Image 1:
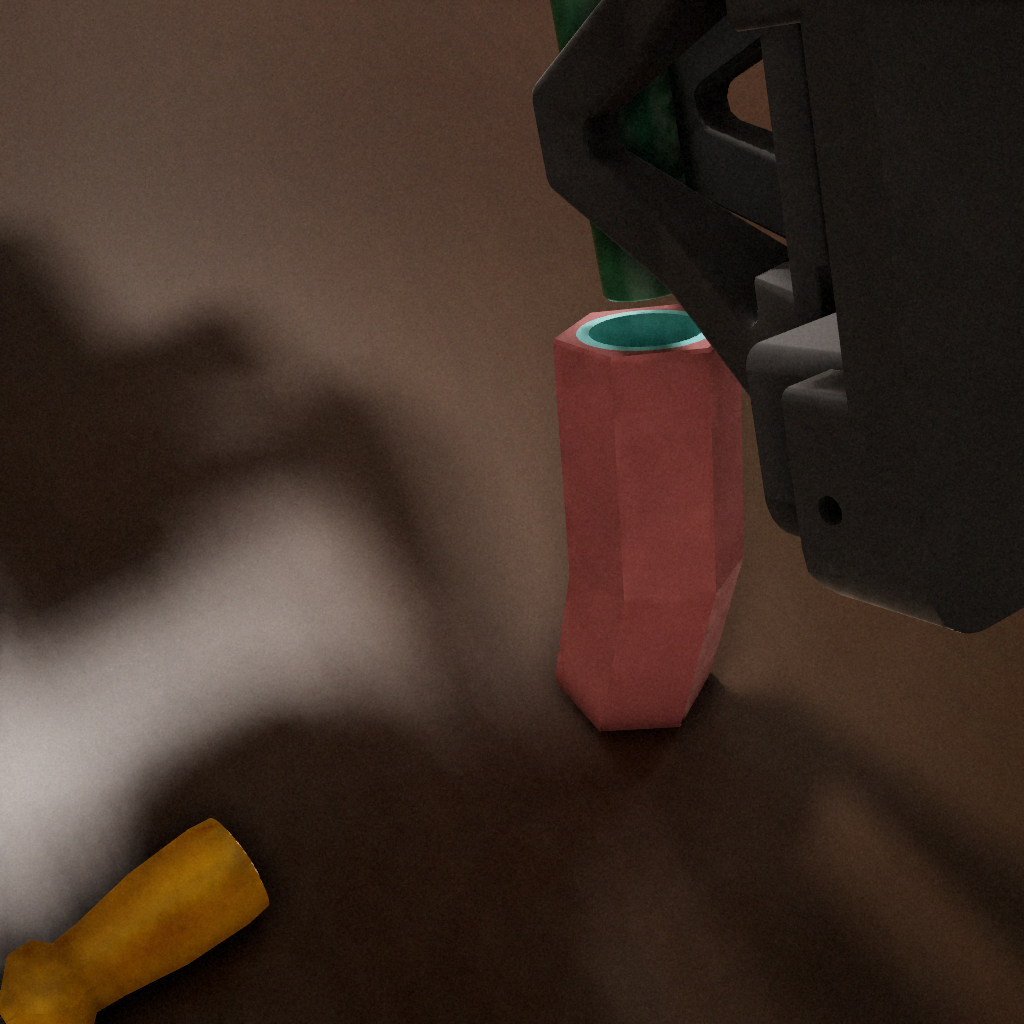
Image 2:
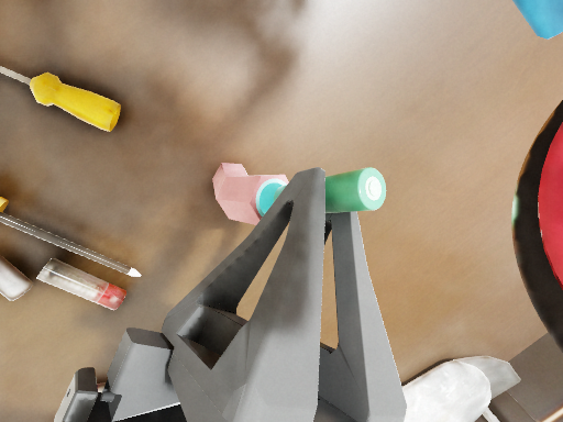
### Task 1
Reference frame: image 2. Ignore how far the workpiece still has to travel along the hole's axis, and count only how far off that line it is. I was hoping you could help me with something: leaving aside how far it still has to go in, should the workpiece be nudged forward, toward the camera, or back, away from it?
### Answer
forward
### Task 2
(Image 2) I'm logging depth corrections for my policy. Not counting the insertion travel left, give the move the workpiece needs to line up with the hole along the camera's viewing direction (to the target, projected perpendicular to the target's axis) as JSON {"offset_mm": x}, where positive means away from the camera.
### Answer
{"offset_mm": -2.6}
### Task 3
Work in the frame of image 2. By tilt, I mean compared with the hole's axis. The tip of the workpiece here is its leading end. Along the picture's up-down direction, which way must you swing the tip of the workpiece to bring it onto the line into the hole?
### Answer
Upward
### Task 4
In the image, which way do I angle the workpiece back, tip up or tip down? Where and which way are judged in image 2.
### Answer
Tip up
